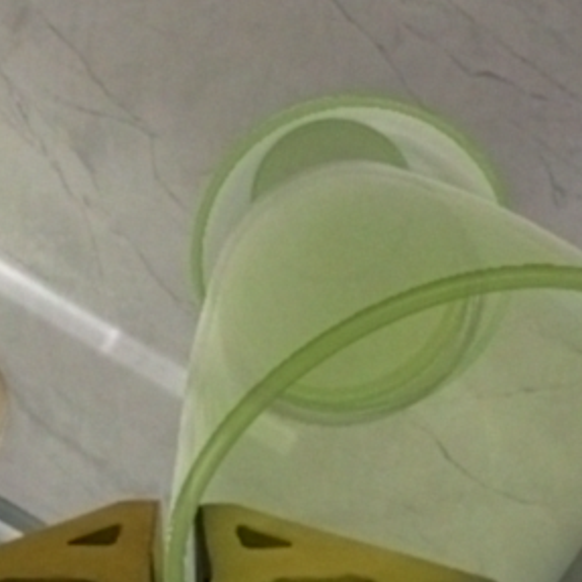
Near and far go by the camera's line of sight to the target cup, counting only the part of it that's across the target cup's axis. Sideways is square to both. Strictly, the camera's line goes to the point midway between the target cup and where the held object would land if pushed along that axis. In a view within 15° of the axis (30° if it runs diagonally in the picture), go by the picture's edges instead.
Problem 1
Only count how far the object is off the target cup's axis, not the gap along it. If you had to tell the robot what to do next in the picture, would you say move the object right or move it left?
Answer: I'd say move it right.
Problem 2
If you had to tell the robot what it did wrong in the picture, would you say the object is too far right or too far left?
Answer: I'd say it's too far left.
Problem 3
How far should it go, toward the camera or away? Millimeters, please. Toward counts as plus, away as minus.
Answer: -7 mm
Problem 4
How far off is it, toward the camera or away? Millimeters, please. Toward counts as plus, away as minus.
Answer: +7 mm
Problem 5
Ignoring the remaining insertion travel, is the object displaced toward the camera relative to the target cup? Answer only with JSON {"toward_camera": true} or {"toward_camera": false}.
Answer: {"toward_camera": true}
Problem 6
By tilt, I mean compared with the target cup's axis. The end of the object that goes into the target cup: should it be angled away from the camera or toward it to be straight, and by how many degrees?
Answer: Away from the camera, 9°
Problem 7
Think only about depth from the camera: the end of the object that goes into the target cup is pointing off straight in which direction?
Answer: Toward the camera
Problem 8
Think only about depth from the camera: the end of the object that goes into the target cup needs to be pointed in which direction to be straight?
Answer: Away from the camera
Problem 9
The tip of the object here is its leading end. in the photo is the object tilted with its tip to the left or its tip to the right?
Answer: left
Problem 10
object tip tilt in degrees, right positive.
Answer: -5
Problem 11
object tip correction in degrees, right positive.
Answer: 5
